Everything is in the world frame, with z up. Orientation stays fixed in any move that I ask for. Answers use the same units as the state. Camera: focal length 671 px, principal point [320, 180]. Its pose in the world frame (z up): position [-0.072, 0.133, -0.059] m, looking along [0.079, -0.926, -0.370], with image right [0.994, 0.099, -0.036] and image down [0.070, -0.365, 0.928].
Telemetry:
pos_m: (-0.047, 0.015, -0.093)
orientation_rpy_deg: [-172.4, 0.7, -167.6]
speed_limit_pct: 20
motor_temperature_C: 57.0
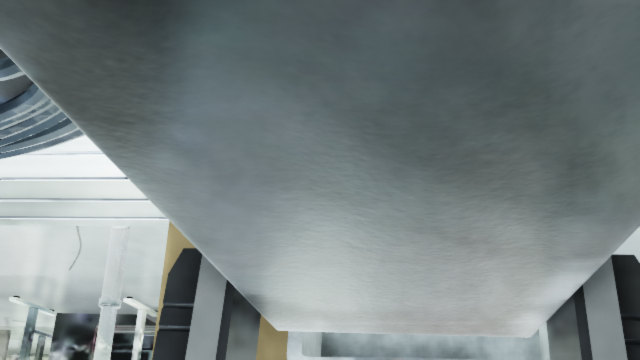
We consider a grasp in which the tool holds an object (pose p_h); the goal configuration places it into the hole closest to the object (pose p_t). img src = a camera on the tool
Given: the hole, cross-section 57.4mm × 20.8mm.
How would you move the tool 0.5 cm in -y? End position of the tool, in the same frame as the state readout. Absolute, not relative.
(-0.047, 0.010, -0.093)
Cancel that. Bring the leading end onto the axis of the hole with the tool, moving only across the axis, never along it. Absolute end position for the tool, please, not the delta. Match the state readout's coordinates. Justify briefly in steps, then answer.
Now at (-0.047, 0.015, -0.093)
Move by (0.003, 0.001, 0.002)
x: -0.047 + 0.003 = -0.044
y: 0.015 + 0.001 = 0.016
z: -0.093 + 0.002 = -0.091
Final answer: (-0.044, 0.016, -0.091)
